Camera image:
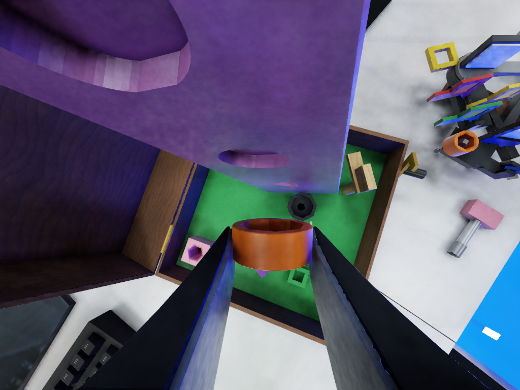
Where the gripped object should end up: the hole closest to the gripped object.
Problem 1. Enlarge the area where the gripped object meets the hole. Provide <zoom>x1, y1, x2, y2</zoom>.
<zoom>120, 80, 400, 360</zoom>
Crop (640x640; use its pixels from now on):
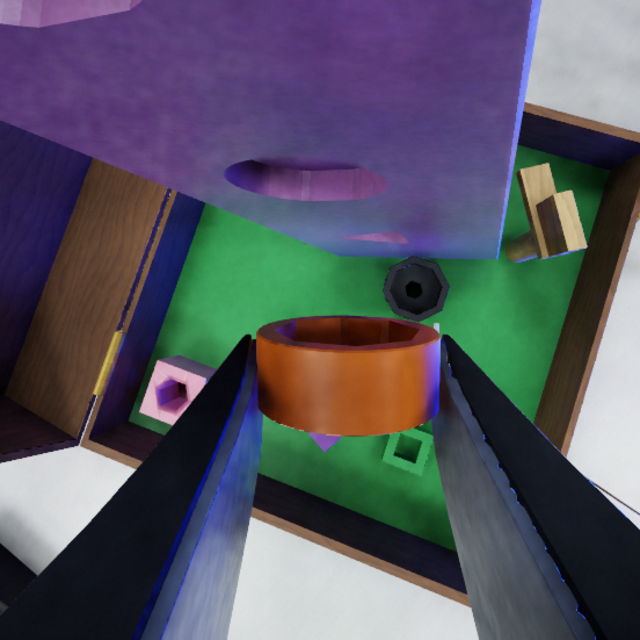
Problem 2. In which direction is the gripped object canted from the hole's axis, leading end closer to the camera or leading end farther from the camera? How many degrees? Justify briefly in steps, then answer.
If it were straight, the gripped object would be seen about 93° from end-on
It's seen about 101° from end-on
Its tail end leans 101 - 93 = 8° farther from the camera, so its leading end points closer to the camera
Final answer: Closer, 8 degrees
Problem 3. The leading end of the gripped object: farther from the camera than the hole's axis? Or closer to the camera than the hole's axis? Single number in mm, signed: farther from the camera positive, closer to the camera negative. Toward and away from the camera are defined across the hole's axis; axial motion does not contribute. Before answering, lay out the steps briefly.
Leading end at [347, 329], hole at [306, 182]
Gap along the axis ≈ 30.4 mm
Pushed straight in, it lands at [356, 166]
Its miss has a component of 19.0 px closer to the camera
Scale that way ≈ 1.36 px/mm
Offset = 19.0 / 1.36 = 14.0 mm
Final answer: -14.0
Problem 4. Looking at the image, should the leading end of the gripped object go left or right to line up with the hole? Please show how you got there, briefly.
Leading end at [347, 329], hole at [306, 182]
Gap along the axis ≈ 30.4 mm
Pushed straight in, it lands at [356, 166]
Its miss has a component of 48.7 px right
Scale that way ≈ 4.92 px/mm
Offset = 48.7 / 4.92 = 9.9 mm
Final answer: Left
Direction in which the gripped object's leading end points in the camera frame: [0.00, -1.00, -0.05]
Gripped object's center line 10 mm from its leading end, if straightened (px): [344, 385]
